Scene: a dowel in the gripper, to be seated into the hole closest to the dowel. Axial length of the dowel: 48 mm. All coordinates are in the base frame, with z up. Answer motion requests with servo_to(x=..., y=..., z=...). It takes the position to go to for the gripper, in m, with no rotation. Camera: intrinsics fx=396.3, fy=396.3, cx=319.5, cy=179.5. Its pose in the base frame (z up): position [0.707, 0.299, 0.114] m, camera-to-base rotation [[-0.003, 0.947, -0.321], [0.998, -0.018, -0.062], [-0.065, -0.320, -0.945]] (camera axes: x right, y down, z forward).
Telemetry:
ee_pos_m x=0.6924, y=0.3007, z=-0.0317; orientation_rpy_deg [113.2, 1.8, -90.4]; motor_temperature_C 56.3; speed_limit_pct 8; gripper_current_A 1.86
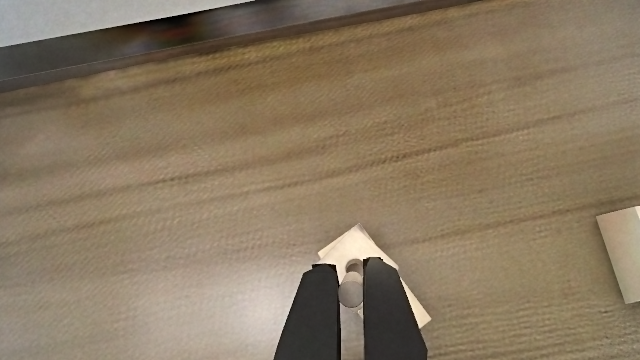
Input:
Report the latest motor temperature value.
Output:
56.3 C
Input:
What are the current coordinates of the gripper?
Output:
x=0.6924, y=0.3007, z=-0.0317
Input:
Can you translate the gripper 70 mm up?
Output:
servo_to(x=0.6924, y=0.3007, z=0.0383)
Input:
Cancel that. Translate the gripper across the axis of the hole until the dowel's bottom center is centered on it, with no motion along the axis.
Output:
servo_to(x=0.6860, y=0.3022, z=-0.0317)
